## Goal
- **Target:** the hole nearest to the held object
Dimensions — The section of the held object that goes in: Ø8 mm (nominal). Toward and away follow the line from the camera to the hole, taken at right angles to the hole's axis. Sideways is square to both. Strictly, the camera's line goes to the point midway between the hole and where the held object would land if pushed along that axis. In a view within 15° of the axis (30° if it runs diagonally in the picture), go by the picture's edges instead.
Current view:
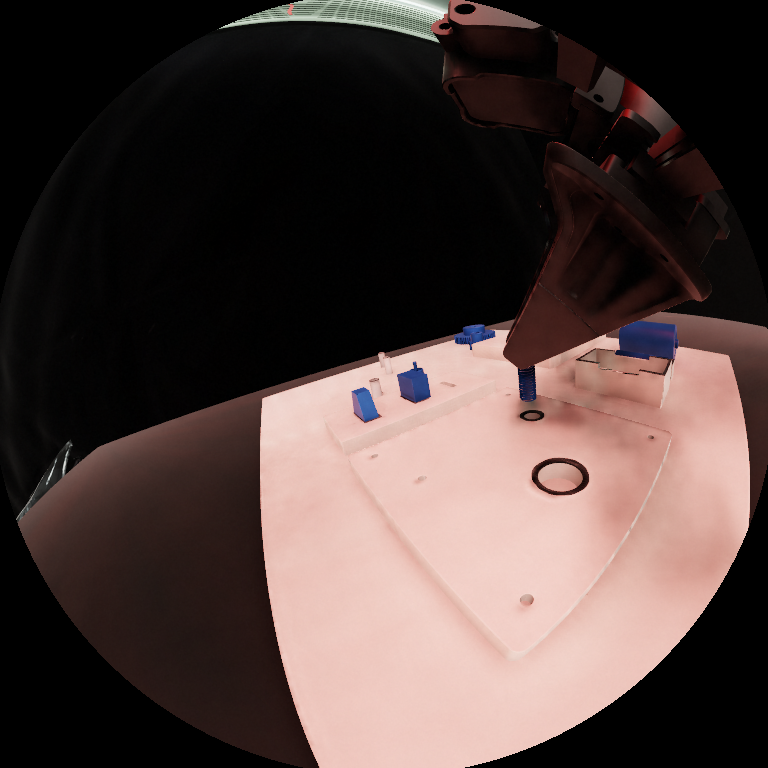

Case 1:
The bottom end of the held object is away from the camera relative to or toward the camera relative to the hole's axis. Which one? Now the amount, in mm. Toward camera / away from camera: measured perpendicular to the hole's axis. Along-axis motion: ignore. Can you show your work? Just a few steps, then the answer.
Lower end at (527, 397), hole at (532, 415)
Gap along the axis ≈ 14.0 mm
Pushed straight in, it lands at (528, 424)
Its miss has a component of 9.2 px toward the camera
Scale that way ≈ 0.94 px/mm
Offset = 9.2 / 0.94 = 9.8 mm
Answer: toward, 9.8 mm
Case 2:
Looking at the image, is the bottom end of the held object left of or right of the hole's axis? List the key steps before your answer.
Lower end at (527, 397), hole at (532, 415)
Gap along the axis ≈ 14.0 mm
Pushed straight in, it lands at (528, 424)
Its miss has a component of 4.0 px left
Scale that way ≈ 1.94 px/mm
Offset = 4.0 / 1.94 = 2.1 mm
Answer: left
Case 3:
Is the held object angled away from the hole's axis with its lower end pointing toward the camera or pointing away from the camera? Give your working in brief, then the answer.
Lower end at (527, 397)
10 mm back along its center line: (526, 377)
If it were straight, that would be at (527, 376)
The difference has a component of 0.8 px toward the camera
At about 0.73 px/mm, that's 0.8 / 0.73 = 1.1 mm
Its rear end leans asin(1.1 / 10) = 6° that way, so its lower end points away from the camera
Answer: away
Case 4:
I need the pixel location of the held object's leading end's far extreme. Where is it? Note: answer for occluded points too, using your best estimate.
(527, 393)
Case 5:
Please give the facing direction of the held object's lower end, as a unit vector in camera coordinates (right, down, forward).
[0.27, 0.90, 0.35]
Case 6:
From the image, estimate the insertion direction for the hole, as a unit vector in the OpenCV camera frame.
[0.20, 0.94, 0.28]
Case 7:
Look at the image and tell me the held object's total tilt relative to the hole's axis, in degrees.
6 deg
